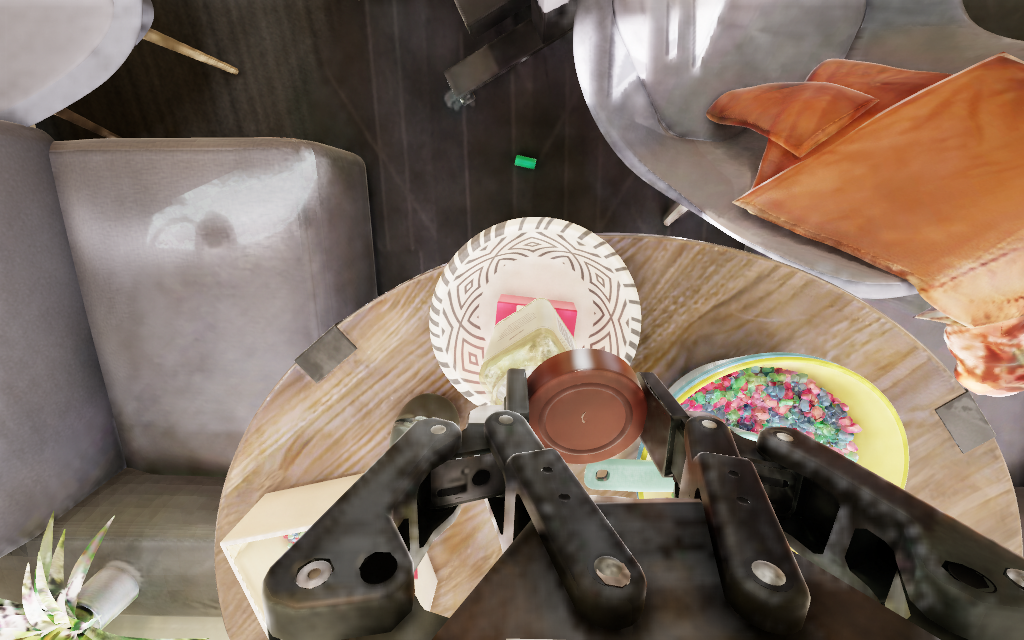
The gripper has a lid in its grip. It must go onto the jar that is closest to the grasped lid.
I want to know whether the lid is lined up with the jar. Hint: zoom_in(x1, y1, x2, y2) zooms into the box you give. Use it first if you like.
zoom_in(450, 170, 760, 480)
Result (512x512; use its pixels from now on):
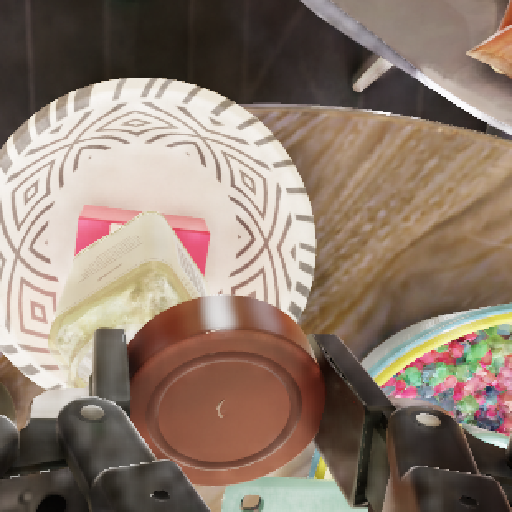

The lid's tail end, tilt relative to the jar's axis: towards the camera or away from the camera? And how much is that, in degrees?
away, 15°

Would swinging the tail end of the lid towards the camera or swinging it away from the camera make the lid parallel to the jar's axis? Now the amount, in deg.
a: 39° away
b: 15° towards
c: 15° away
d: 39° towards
b

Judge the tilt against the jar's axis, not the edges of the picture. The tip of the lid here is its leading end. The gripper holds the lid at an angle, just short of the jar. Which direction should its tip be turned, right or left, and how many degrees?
Right, 2 degrees

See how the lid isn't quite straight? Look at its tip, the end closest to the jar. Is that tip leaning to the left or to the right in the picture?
Left

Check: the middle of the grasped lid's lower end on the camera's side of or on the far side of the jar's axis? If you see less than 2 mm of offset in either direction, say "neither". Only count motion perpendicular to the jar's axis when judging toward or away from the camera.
camera's side

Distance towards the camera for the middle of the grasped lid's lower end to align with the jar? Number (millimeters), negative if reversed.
-12

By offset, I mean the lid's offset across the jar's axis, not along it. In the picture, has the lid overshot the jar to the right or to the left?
It has overshot to the right.

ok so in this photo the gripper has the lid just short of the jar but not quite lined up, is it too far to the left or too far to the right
too far to the right
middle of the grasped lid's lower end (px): (214, 376)
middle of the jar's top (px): (139, 391)
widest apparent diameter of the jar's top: 146 px
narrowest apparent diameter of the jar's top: 133 px
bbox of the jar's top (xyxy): [66, 322, 212, 457]
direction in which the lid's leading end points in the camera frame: [-0.01, -0.50, 0.87]
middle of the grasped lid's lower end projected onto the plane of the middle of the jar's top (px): (207, 343)
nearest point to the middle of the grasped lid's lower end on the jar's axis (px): (138, 429)
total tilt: 15°
